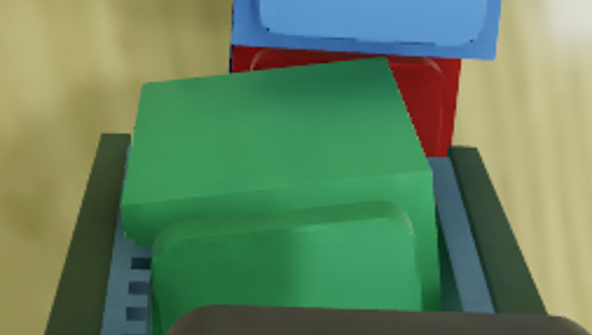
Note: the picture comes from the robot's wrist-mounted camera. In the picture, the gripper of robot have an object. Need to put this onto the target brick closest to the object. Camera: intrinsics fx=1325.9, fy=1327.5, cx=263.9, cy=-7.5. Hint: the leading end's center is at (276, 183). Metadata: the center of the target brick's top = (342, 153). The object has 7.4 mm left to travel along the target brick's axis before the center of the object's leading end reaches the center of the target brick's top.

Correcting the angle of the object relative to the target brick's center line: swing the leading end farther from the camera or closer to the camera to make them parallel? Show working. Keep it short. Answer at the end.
Leading end at (276, 183)
30 mm back along its center line: (287, 289)
If it were straight, that would be at (282, 283)
The difference has a component of 7.1 px farther from the camera
At about 8.3 px/mm, that's 7.1 / 8.3 = 0.9 mm
Its rear end leans asin(0.9 / 30) = 2° that way, so its leading end points closer to the camera
Answer: farther
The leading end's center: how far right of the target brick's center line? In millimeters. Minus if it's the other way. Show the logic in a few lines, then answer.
Leading end at (276, 183), target brick at (342, 153)
Gap along the axis ≈ 7.4 mm
Pushed straight on, it lands at (275, 163)
Its miss has a component of 67.8 px left
Scale that way ≈ 7.22 px/mm
Offset = 67.8 / 7.22 = 9.4 mm
Answer: -9.4
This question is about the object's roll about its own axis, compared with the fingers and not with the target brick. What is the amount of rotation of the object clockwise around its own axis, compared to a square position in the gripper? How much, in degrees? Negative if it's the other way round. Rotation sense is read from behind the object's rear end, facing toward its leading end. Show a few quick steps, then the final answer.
Across its leading end, its midline runs from (156, 196) to (395, 169)
Square in the fingers, that would run from (155, 179) to (395, 187)
So it's rolled about 9° counterclockwise
Answer: -9
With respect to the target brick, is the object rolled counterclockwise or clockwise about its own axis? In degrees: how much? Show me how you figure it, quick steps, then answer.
Across its leading end, its midline runs from (156, 196) to (395, 169)
Matched to the target brick, that would run from (155, 176) to (395, 190)
So it's rolled about 10° counterclockwise
Answer: counterclockwise, 10 degrees
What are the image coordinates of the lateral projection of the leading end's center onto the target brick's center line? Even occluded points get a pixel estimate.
(346, 172)
